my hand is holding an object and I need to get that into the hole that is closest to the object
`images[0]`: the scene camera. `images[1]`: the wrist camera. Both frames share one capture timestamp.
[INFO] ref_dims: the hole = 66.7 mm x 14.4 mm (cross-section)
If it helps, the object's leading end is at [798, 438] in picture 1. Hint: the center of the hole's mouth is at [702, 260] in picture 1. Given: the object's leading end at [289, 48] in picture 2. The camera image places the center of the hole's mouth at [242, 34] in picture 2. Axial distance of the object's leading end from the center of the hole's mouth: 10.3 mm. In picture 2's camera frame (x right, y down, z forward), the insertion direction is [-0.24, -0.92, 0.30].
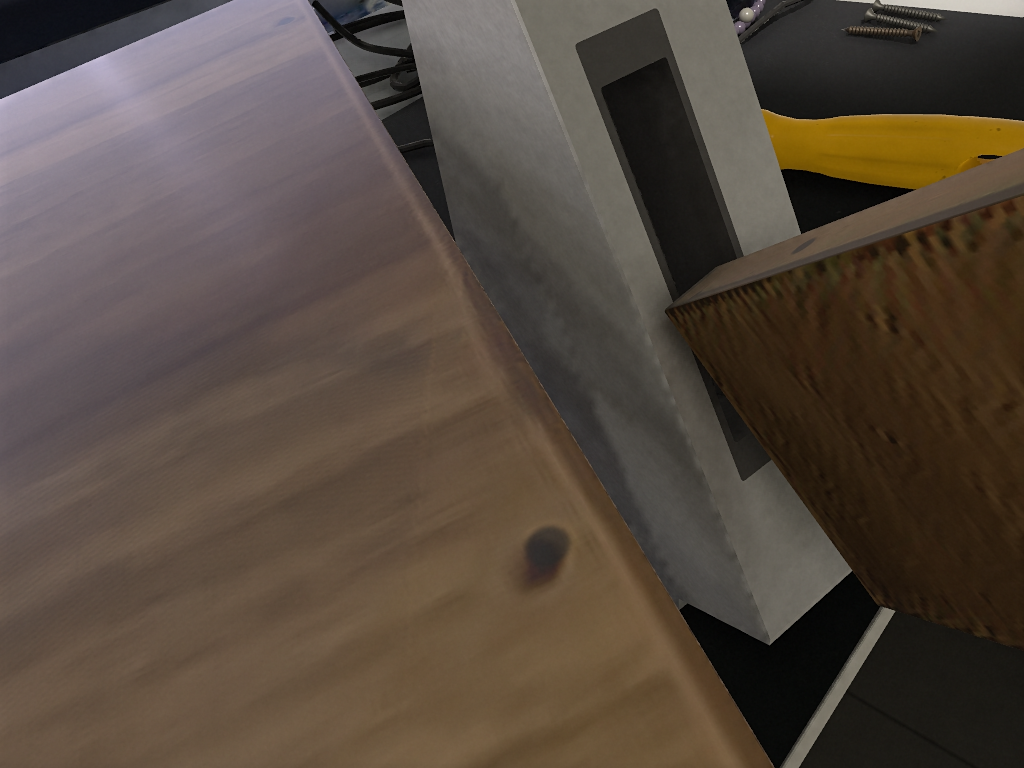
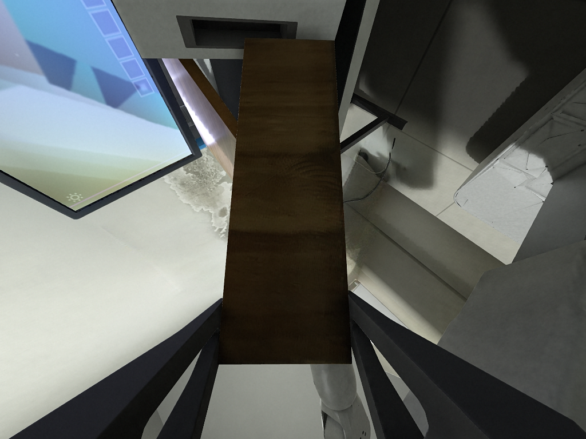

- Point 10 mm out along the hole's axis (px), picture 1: [743, 257]
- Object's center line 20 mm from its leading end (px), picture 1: [877, 440]
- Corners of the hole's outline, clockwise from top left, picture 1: [599, 87], [666, 56], [788, 404], [735, 443]
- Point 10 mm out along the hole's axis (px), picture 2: [244, 43]
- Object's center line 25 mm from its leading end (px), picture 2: [289, 74]
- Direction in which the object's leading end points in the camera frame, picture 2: [0.01, -0.97, 0.23]
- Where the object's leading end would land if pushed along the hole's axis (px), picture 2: [286, 39]
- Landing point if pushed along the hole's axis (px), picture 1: [755, 430]

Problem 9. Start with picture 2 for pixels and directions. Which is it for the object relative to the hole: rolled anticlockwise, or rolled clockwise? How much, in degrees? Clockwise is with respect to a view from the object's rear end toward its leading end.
8.3° anticlockwise

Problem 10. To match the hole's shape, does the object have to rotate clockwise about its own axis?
Yes

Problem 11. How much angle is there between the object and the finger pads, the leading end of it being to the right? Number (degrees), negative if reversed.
2.0

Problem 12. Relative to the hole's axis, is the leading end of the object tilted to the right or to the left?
Right

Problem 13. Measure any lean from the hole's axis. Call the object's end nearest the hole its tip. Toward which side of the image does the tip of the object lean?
Right

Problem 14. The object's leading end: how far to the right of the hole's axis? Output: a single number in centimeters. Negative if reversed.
3.04

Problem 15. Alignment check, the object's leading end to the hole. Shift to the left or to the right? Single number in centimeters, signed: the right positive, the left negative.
-3.04

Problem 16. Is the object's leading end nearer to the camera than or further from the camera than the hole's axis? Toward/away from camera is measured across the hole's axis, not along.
Further

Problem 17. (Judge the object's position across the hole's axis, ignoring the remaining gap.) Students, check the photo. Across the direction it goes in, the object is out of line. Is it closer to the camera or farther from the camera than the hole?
Farther

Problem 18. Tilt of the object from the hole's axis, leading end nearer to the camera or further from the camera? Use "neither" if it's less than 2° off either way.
neither

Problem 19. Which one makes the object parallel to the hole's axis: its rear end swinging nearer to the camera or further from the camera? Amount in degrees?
1.5° nearer

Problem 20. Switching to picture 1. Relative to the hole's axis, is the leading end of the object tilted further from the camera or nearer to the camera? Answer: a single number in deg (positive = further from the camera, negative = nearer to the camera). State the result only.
13.2

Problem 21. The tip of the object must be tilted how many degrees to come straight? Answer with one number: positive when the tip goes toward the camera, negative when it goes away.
+13.2°

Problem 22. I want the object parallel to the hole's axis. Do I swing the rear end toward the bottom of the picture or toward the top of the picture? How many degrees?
7.6° down

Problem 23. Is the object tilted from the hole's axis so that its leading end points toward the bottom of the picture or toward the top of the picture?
Down
